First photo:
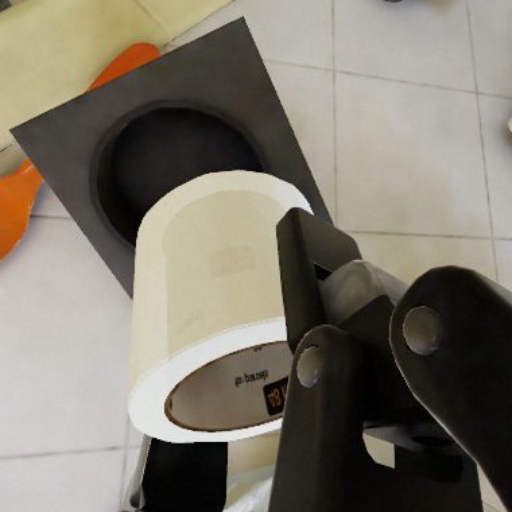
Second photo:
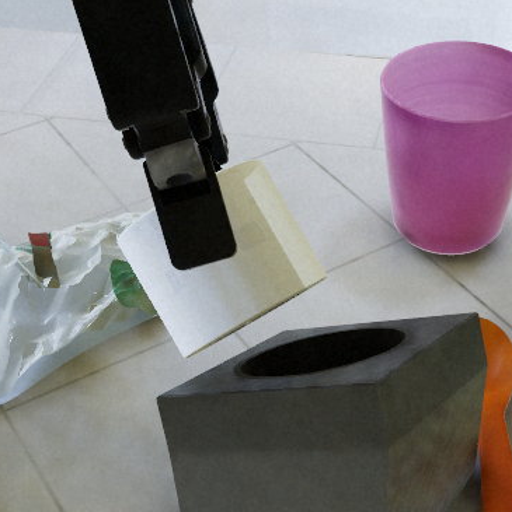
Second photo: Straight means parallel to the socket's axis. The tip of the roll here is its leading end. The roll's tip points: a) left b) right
b

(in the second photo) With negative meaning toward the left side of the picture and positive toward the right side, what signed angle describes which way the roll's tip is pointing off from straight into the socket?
+18°

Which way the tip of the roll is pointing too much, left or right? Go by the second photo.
It points too much to the right.

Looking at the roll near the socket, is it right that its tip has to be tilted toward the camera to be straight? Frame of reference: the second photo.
No

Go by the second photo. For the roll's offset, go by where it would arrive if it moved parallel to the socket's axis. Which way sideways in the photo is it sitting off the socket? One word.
left
